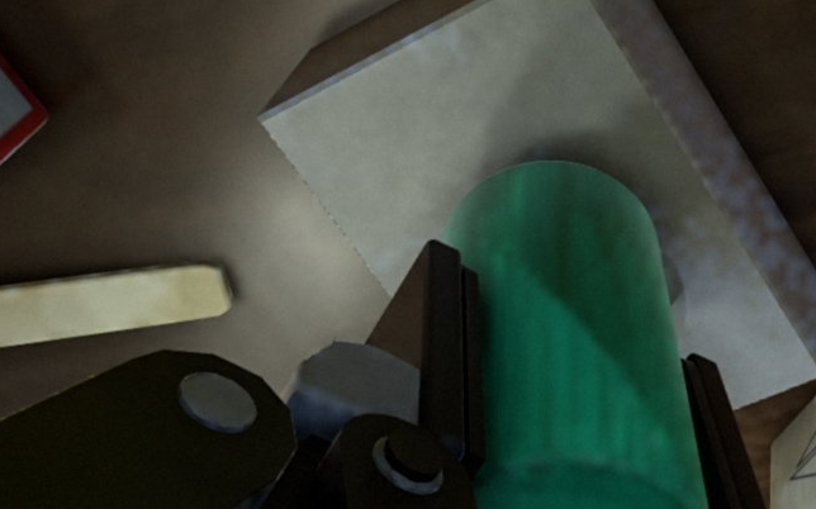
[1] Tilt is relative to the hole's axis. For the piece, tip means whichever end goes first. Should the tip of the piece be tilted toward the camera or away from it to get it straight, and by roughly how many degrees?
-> Toward the camera, 4°
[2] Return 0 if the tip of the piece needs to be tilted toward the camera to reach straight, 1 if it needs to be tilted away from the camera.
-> 0
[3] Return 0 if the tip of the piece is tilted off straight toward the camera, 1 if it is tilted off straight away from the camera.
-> 1
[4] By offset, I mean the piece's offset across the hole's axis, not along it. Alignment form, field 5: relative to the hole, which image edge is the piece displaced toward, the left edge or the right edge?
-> Left edge
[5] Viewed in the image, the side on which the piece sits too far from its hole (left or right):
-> Left
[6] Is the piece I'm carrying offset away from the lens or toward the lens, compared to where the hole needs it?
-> It's offset toward the lens.
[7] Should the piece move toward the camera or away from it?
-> away
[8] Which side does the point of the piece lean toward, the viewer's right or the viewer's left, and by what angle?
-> The viewer's left, 10°
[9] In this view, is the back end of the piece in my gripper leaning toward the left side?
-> No
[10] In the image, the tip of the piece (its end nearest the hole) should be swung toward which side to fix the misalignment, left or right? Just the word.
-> right
